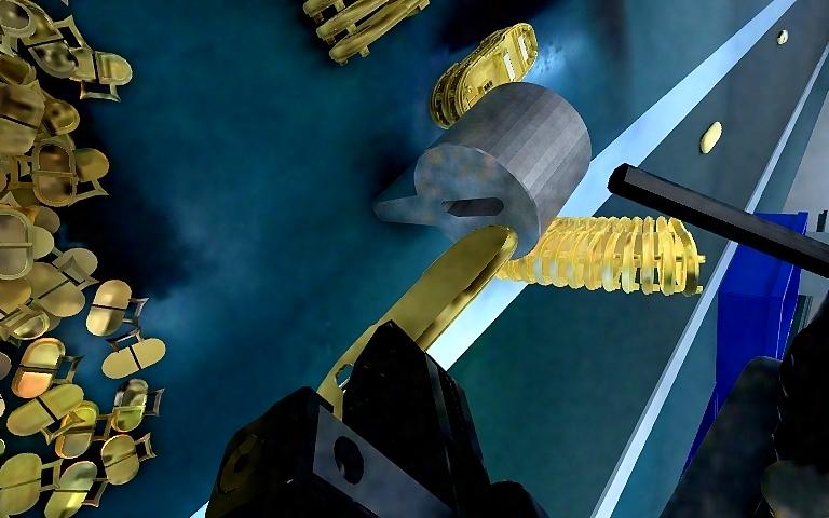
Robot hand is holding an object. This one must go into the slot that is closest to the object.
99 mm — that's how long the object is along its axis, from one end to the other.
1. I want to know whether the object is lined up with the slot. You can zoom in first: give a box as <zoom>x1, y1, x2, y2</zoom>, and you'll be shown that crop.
<zoom>230, 158, 590, 518</zoom>
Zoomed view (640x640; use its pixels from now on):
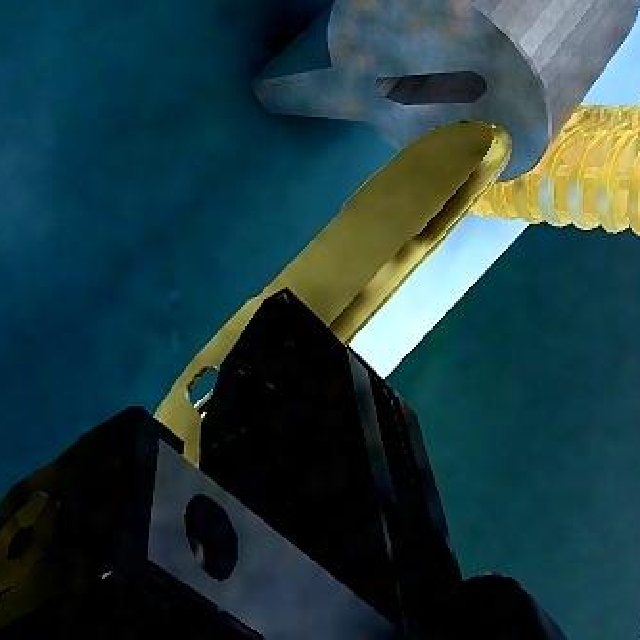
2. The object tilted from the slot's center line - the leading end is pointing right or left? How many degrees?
4° right
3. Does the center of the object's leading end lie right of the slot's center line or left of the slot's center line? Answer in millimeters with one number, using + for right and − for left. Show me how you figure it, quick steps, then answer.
Leading end at (485, 125), slot at (429, 89)
Gap along the axis ≈ 2.8 mm
Pushed straight in, it lands at (491, 117)
Its miss has a component of 66.1 px right
Scale that way ≈ 4.29 px/mm
Offset = 66.1 / 4.29 = 15.4 mm
Answer: 15.4
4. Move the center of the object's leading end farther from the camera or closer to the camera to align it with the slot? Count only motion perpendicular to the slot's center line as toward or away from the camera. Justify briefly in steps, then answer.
Leading end at (485, 125), slot at (429, 89)
Gap along the axis ≈ 2.8 mm
Pushed straight in, it lands at (491, 117)
Its miss has a component of 16.5 px closer to the camera
Scale that way ≈ 2.69 px/mm
Offset = 16.5 / 2.69 = 6.1 mm
Answer: Farther
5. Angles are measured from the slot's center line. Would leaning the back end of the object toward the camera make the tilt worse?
No
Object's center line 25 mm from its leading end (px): (414, 201)
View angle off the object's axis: 63°
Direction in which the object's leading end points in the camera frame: [0.68, -0.68, 0.27]
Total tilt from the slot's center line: 11°
